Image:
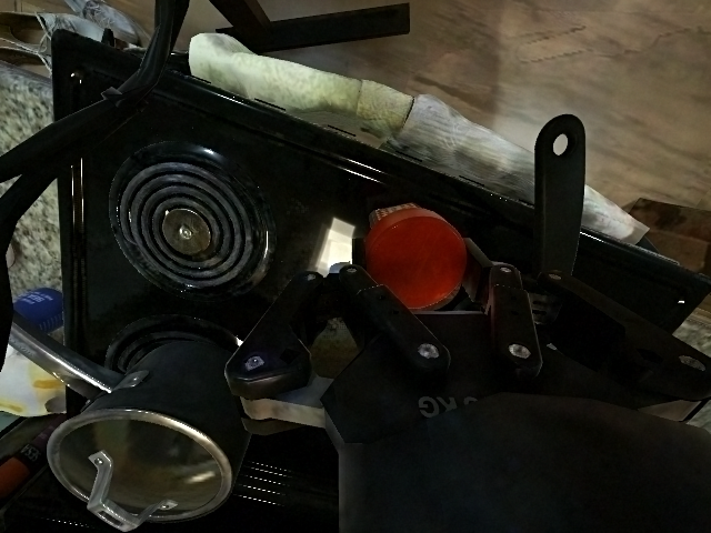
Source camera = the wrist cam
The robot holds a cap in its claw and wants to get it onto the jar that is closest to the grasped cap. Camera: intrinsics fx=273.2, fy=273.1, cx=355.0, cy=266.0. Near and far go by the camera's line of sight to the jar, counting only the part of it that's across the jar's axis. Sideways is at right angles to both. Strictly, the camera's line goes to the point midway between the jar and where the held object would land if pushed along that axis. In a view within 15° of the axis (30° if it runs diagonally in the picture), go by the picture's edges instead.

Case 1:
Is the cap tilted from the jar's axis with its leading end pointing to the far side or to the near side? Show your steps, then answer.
If it were straight, the cap would be seen about 21° from end-on
It's seen about 25° from end-on
Its rear end leans 25 - 21 = 4° to the far side, so its leading end points to the near side
Answer: Near side

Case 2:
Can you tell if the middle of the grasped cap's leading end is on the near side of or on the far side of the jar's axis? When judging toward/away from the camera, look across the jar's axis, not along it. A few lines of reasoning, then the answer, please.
Leading end at (408, 252), jar at (424, 279)
Gap along the axis ≈ 8.2 mm
Pushed straight on, it lands at (406, 248)
Its miss has a component of 36.1 px to the near side
Scale that way ≈ 1.4 px/mm
Offset = 36.1 / 1.4 = 25.8 mm
Answer: Near side
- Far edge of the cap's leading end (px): (428, 286)
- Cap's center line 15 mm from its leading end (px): (414, 262)
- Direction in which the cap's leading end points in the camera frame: [-0.04, -0.42, 0.91]
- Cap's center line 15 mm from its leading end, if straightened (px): (413, 260)
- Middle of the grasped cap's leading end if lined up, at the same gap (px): (427, 284)
